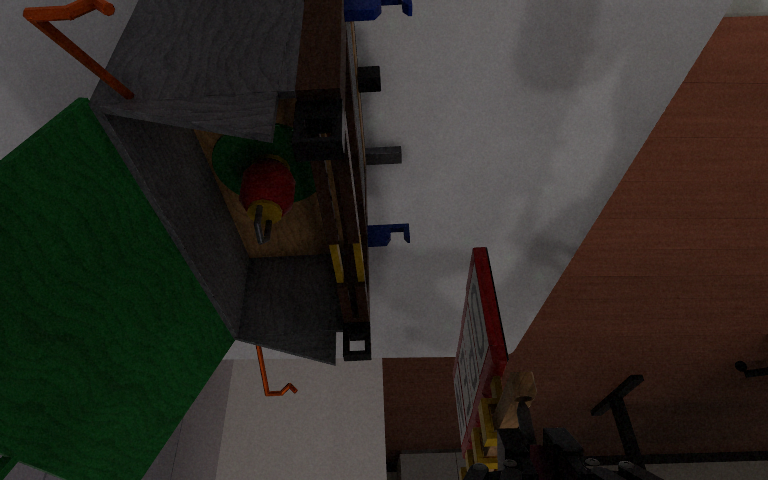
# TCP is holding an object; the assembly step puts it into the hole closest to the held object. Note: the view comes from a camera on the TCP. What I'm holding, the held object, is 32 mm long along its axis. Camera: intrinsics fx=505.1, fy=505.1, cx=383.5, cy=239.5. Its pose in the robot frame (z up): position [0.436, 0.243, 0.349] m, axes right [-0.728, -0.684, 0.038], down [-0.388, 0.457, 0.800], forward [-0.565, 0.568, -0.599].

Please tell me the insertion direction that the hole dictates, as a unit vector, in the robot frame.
[0.00, 0.00, -1.00]

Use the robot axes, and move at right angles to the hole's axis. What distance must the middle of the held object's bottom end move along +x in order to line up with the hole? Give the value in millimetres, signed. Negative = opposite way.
-0.6

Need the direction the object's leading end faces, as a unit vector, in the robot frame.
[-0.08, 0.04, -1.00]

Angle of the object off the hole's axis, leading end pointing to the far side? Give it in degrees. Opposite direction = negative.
+5

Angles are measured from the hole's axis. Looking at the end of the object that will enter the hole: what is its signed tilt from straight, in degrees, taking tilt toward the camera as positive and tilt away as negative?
-5°

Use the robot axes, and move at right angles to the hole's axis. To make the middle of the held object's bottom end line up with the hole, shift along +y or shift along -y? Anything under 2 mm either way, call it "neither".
neither
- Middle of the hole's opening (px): (523, 399)
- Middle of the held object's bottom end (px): (521, 401)
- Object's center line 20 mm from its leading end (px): (531, 452)
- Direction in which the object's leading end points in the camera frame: [0.00, -0.75, 0.67]
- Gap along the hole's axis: 0.9 mm
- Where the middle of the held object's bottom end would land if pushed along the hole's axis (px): (520, 399)
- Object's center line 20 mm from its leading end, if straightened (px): (532, 454)
